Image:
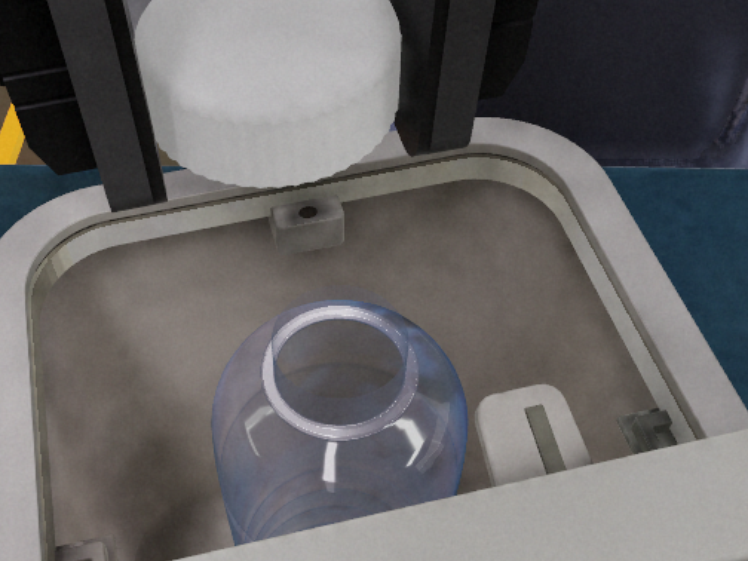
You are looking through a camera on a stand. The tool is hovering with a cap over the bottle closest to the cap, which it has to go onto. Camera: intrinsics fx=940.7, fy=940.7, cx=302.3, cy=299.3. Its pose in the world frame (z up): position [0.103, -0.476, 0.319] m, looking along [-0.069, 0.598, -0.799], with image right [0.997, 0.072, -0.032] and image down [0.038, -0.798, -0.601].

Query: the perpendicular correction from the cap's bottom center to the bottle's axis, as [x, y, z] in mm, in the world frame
[8.0, 9.0, 0.0]

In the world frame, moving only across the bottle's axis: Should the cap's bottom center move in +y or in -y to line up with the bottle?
+y

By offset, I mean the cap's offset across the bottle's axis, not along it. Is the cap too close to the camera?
Yes.

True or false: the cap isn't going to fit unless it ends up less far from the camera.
False

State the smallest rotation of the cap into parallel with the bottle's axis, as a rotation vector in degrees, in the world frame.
[0, 0, 0]

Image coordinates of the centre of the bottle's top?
(339,367)

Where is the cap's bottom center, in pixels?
(271,97)

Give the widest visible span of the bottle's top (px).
160 px

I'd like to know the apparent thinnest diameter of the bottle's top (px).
134 px

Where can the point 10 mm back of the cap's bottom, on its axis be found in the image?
(266,30)

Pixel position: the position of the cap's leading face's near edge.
(271,189)

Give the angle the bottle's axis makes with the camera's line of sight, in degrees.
32.8°

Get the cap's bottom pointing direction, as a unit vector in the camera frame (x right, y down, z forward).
[0.03, 0.61, 0.79]

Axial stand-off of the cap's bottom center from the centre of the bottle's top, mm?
75.1 mm

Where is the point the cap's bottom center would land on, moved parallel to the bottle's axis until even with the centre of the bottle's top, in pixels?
(294,406)
